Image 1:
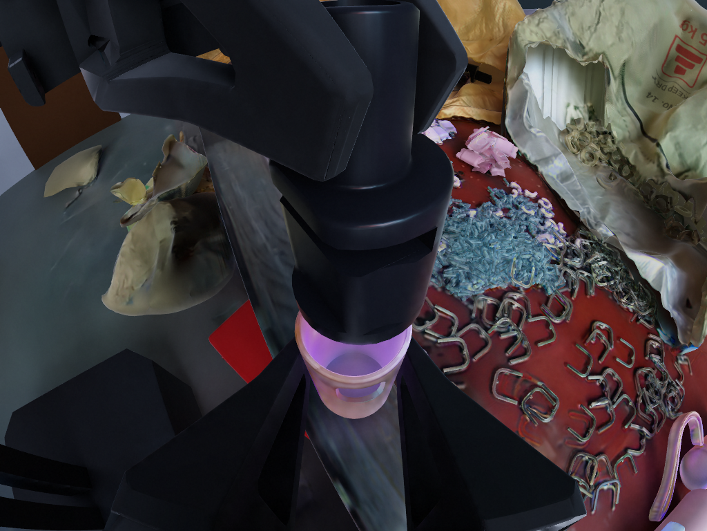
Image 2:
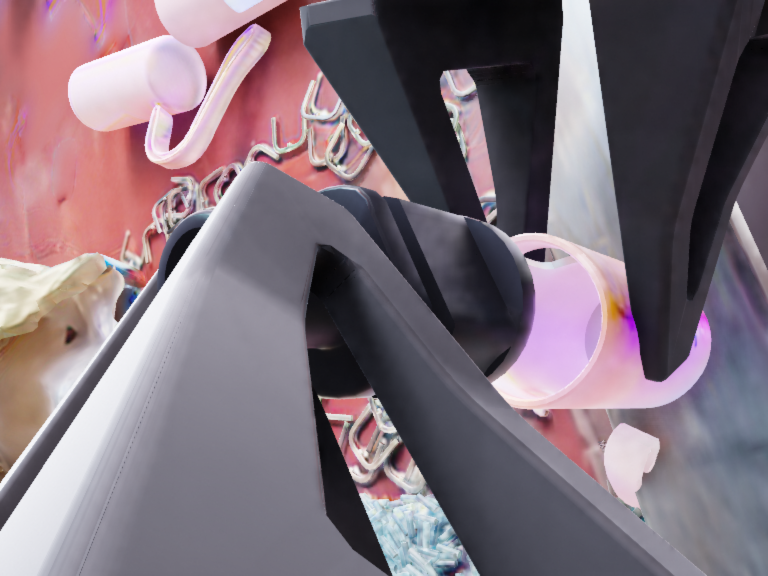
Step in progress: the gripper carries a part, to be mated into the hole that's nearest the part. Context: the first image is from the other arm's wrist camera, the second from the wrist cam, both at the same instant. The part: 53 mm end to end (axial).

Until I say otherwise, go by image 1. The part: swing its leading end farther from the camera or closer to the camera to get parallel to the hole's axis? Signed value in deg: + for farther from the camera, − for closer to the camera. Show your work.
If it were straight, the part would be seen about 32° from end-on
It's seen about 35° from end-on
Its rear end leans 35 - 32 = 3° farther from the camera, so its leading end points closer to the camera
Answer: 3
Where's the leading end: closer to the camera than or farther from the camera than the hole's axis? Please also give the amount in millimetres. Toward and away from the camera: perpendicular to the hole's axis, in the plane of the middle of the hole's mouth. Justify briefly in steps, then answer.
Image 1: leading end at (360, 287), hole at (353, 324)
Image 2: leading end at (459, 304), hole at (524, 319)
Let g be the gap along the axis, d the offset away from image 1's camera, and s the offset to the right in image 1
s ≈ 1.5 mm
In image 1 it looks 7.8 mm out along the axis: 0.43 g + 0.9 d - 0.02 s = 7.8
In image 2 it looks 10.5 mm out along the axis: 0.48 g - 0.05 d + 0.88 s = 10.5
Solving: g = 19.1 mm, d = -0.4 mm
Answer: Closer, 0.4 mm
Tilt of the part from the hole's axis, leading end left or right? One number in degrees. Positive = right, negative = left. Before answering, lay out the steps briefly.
Leading end at (360, 287)
50 mm back along its center line: (353, 24)
If it were straight, that would be at (365, 27)
The difference has a component of 11.7 px left
At about 9.27 px/mm, that's 11.7 / 9.27 = 1.3 mm
Its rear end leans asin(1.3 / 50) = 1° that way, so its leading end points right
Answer: 1
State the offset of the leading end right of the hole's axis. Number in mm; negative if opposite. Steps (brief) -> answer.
Leading end at (360, 287), hole at (353, 324)
Gap along the axis ≈ 19.1 mm
Pushed straight in, it lands at (359, 326)
Its miss has a component of 5.9 px right
Scale that way ≈ 3.82 px/mm
Offset = 5.9 / 3.82 = 1.5 mm
Answer: 1.5
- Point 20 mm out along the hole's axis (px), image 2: (464, 308)
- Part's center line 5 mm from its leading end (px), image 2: (442, 302)
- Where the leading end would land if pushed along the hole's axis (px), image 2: (517, 315)
